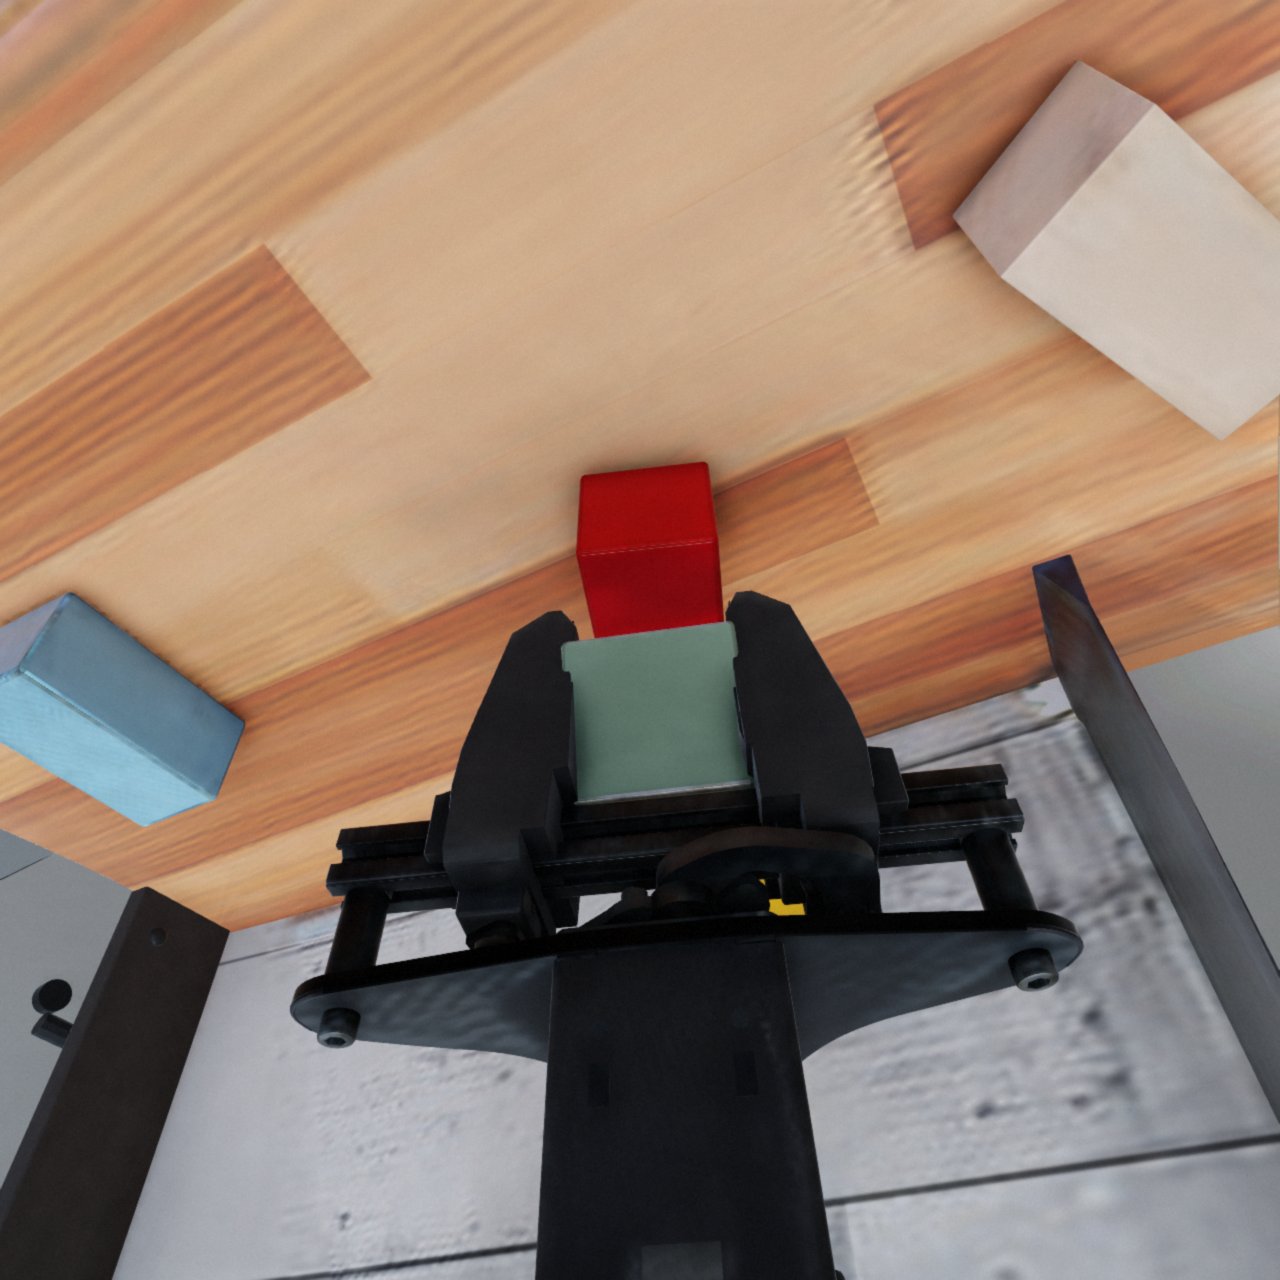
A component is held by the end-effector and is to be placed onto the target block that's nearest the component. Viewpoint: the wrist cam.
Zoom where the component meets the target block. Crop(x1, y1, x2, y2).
crop(420, 430, 940, 950)
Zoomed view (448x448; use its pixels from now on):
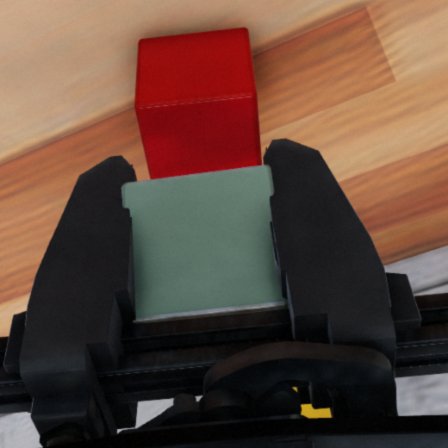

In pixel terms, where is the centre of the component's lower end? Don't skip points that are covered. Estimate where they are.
(203, 204)

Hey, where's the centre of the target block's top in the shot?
(201, 145)

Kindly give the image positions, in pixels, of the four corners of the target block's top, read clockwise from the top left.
(132, 106), (257, 92), (263, 180), (152, 191)

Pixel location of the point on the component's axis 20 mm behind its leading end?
(212, 294)

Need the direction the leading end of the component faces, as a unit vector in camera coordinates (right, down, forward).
[-0.07, -0.88, 0.47]

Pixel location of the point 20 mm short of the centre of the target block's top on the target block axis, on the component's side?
(204, 201)

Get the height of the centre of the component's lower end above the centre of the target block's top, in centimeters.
3.26 cm

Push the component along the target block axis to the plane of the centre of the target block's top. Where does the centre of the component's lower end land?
(199, 107)

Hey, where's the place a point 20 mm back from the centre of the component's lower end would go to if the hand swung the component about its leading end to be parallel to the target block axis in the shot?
(207, 280)

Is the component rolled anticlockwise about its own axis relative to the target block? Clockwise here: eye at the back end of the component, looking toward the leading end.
yes

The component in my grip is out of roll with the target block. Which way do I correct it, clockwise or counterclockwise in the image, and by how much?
Clockwise, by 2°.

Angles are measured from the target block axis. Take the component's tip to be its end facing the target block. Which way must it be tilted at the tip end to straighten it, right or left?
right

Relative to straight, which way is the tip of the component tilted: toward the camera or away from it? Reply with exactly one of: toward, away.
toward

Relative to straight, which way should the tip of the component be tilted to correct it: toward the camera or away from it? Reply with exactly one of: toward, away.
away

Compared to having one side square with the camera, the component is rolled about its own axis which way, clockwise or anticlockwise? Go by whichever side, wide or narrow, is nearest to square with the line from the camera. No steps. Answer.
anticlockwise

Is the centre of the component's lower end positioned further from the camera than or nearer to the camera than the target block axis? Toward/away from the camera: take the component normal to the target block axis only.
nearer

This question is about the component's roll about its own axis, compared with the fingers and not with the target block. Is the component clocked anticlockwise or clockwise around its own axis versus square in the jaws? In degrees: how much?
anticlockwise, 1°
